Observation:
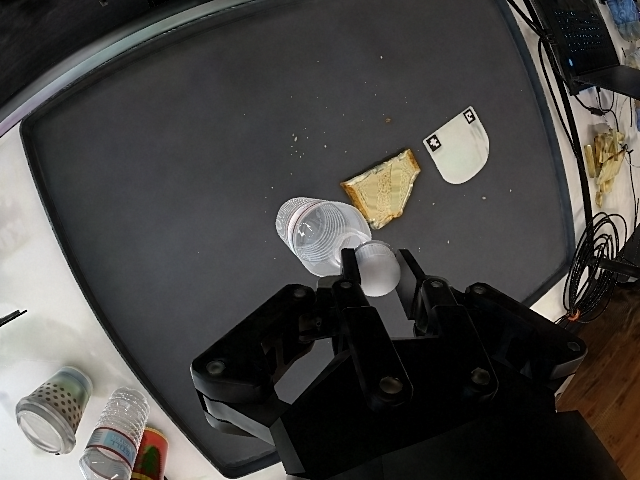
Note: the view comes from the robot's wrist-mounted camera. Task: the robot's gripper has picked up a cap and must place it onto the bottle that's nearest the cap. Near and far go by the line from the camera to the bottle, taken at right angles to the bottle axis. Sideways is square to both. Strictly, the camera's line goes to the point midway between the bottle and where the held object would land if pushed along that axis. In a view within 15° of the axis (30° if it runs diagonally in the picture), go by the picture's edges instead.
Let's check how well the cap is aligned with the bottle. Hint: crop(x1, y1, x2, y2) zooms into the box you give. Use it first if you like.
crop(340, 220, 440, 320)
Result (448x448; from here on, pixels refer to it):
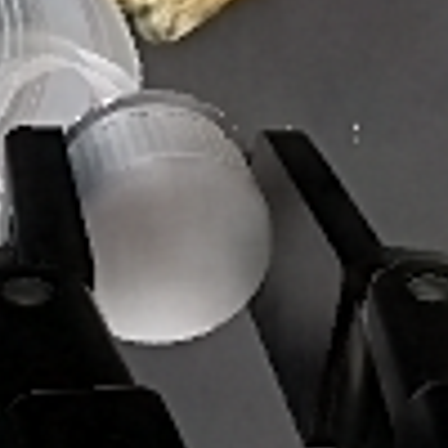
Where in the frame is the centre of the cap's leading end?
(146, 189)
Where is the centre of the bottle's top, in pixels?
(66, 143)
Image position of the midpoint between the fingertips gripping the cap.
(148, 199)
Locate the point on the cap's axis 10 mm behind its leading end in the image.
(159, 227)
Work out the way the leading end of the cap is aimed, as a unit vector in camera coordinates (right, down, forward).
[0.00, -0.38, 0.92]
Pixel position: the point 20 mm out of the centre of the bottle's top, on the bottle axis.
(120, 173)
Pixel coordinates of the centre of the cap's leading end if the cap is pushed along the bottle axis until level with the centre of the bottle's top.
(65, 144)
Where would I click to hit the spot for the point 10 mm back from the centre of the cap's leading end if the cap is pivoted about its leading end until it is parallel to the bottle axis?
(180, 208)
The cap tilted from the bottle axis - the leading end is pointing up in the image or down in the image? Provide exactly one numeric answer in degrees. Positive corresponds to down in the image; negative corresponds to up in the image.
-18
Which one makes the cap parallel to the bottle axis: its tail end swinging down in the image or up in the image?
up
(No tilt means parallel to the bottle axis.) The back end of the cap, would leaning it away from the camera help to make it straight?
Yes
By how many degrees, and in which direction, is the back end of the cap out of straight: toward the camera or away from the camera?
6°, toward the camera
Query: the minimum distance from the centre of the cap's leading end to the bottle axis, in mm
0.3
